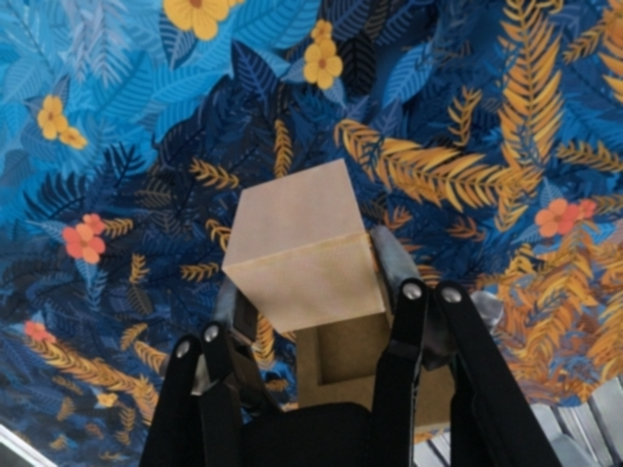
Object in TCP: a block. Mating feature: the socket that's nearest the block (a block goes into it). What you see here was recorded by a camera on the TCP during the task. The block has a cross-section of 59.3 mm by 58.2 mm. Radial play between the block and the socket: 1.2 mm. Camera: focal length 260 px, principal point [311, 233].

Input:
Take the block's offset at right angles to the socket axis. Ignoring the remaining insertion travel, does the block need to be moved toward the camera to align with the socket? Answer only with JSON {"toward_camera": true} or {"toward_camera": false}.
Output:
{"toward_camera": true}
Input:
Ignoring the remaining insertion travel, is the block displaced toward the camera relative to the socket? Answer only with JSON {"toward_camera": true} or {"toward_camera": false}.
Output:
{"toward_camera": false}
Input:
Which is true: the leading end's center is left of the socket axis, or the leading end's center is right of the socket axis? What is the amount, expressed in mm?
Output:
Left, 0.4 mm
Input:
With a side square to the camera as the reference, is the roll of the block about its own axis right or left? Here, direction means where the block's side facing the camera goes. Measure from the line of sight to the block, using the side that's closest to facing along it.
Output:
Left
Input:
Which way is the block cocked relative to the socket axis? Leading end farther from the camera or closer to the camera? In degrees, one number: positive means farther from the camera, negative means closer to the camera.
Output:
-0.5
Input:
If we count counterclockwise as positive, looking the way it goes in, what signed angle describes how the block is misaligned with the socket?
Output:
-1.6°
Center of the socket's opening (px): [351, 336]
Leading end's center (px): [325, 279]
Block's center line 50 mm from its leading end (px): [297, 221]
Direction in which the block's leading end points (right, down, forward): [0.31, 0.69, 0.65]
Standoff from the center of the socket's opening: 69.6 mm
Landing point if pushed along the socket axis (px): [348, 329]
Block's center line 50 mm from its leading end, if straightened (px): [298, 221]
